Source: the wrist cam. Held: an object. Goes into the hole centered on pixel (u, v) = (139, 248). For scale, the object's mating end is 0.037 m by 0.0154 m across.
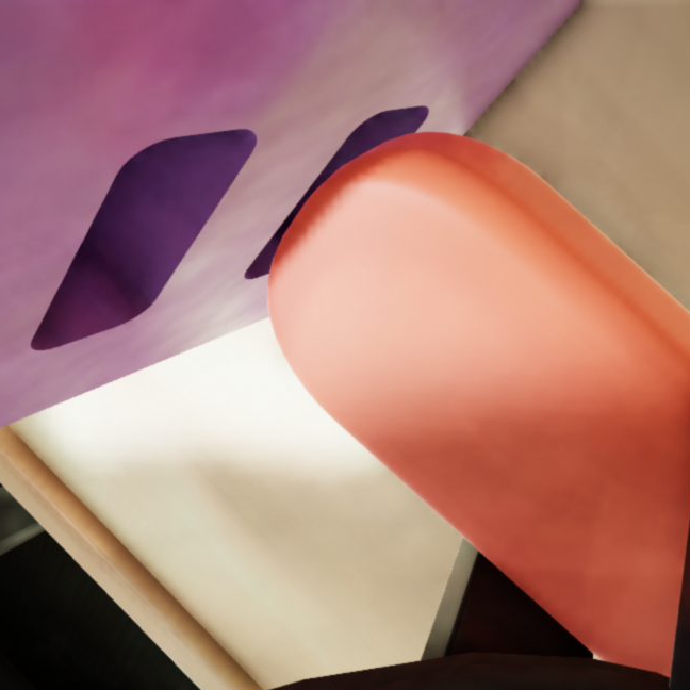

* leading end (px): (316,202)
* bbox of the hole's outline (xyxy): [34, 129, 256, 349]
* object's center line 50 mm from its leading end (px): (630,486)
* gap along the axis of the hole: 8 mm
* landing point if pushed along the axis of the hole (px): (271,144)
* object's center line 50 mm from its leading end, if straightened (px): (584,547)
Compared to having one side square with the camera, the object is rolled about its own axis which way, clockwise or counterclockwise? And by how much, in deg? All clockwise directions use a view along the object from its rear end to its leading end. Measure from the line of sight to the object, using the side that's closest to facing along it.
counterclockwise, 33 deg
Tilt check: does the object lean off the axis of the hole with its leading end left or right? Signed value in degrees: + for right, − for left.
-11
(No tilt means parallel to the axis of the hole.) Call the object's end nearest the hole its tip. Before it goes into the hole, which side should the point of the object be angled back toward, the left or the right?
It should be angled back toward the right.
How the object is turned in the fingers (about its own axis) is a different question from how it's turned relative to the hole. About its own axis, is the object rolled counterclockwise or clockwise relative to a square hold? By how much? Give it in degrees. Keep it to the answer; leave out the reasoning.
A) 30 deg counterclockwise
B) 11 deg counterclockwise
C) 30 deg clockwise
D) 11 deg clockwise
D
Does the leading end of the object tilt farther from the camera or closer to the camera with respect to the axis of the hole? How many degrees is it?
closer, 5 deg
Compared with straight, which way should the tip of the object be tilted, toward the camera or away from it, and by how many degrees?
Away from the camera, 5°
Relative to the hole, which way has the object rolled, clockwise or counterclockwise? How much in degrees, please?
clockwise, 5 deg
